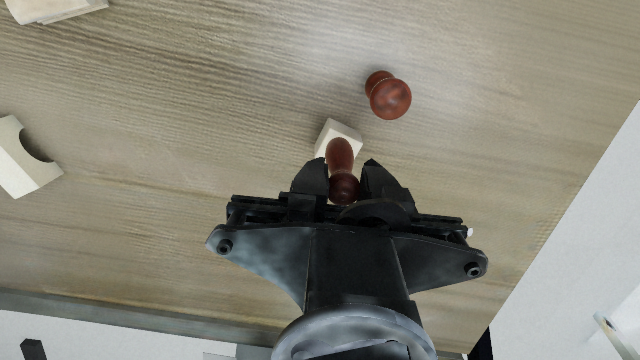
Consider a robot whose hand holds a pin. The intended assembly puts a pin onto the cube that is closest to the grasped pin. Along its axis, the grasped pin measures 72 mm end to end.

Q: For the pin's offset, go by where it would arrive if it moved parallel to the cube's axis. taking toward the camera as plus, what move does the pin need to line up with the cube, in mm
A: -13.6 mm

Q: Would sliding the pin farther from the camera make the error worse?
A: No

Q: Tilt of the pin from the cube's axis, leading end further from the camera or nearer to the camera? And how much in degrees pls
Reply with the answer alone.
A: 3 deg further

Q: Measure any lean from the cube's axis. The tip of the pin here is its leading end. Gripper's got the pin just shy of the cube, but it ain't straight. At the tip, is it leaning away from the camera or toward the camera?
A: Away

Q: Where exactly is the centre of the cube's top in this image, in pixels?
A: x=338, y=151

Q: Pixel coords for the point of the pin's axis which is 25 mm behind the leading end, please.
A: x=339, y=161

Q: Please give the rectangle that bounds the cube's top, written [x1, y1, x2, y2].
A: [313, 127, 363, 173]

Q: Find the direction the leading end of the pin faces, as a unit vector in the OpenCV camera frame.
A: [0.02, -0.42, 0.91]

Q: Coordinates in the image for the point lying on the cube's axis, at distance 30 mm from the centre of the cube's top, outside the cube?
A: x=340, y=167

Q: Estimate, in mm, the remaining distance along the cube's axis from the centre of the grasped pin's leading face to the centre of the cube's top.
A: 27.5 mm

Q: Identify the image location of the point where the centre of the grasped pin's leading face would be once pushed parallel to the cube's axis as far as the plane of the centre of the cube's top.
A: x=337, y=135

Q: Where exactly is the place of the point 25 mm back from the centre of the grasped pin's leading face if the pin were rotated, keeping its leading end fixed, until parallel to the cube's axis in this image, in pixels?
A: x=340, y=163

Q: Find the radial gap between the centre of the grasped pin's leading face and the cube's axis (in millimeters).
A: 13.6
